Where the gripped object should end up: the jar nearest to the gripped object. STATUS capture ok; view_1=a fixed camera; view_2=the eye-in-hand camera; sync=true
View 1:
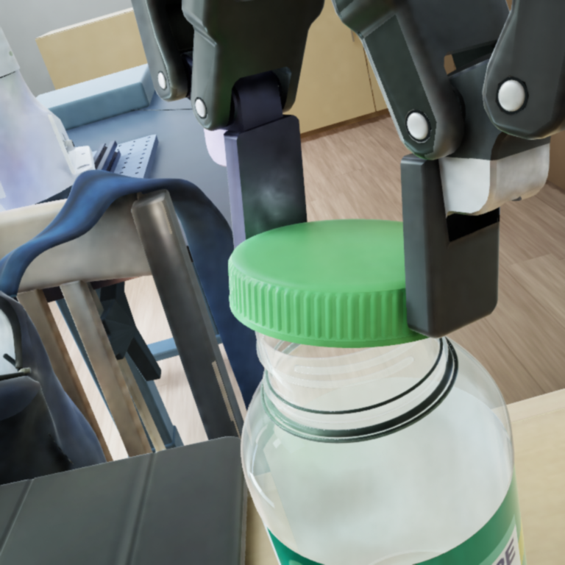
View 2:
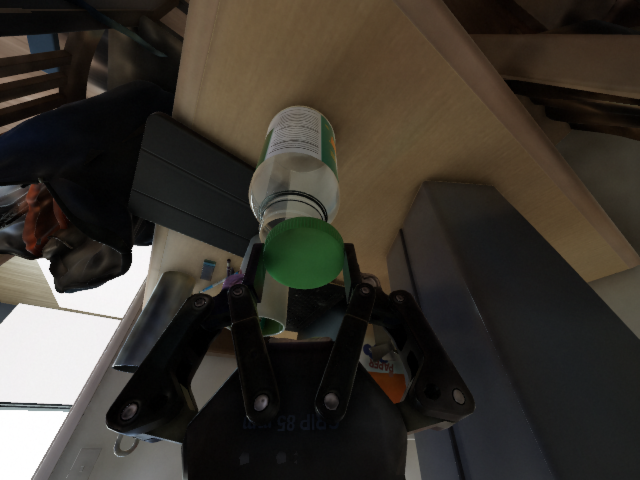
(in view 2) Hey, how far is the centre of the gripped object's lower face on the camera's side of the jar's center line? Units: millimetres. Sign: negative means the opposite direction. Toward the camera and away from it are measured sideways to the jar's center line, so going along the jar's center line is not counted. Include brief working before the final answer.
View 2: leading end at [304, 251], jar at [291, 238]
View 1: leading end at [349, 295], jar at [339, 306]
Let g be the gap along the axis, d the offset away from view 2's camera, and s the offset to the right in view 2
s ≈ 10.8 mm
In view 2 it looks 8.1 mm out along the axis: 0.76 g + 0.64 d - 0.03 s = 8.1
In view 1 it looks 2.1 mm out along the axis: 0.86 g - 0.26 d - 0.43 s = 2.1
Solving: g = 8.7 mm, d = 2.8 mm
Answer: -2.8
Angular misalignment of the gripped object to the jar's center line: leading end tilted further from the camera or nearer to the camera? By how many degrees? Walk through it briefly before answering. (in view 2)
If it were straight, the gripped object would be seen about 53° from end-on
It's seen about 39° from end-on
Its rear end leans 53 - 39 = 14° nearer to the camera, so its leading end points further from the camera
Answer: further, 14 deg
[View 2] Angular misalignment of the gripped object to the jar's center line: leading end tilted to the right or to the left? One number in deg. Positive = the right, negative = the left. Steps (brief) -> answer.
Leading end at [304, 251]
10 mm back along its center line: [304, 259]
If it were straight, that would be at [304, 262]
The difference has a component of 0.0 px to the right
At about 1.4 px/mm, that's 0.0 / 1.4 = 0.0 mm
Its rear end leans asin(0.0 / 10) = 0° that way
Answer: 0
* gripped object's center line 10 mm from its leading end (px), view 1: [349, 256]
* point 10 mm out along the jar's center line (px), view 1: [331, 274]
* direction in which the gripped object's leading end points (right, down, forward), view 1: [0.04, 0.94, 0.34]
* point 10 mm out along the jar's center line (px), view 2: [290, 249]
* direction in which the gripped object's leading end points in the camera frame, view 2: [-0.03, -0.58, 0.81]
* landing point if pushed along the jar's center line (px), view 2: [305, 242]
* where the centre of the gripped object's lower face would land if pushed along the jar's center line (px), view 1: [356, 324]
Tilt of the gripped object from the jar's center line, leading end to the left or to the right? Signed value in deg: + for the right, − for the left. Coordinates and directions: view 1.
-12
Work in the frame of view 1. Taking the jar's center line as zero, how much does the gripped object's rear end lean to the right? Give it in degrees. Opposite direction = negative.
12
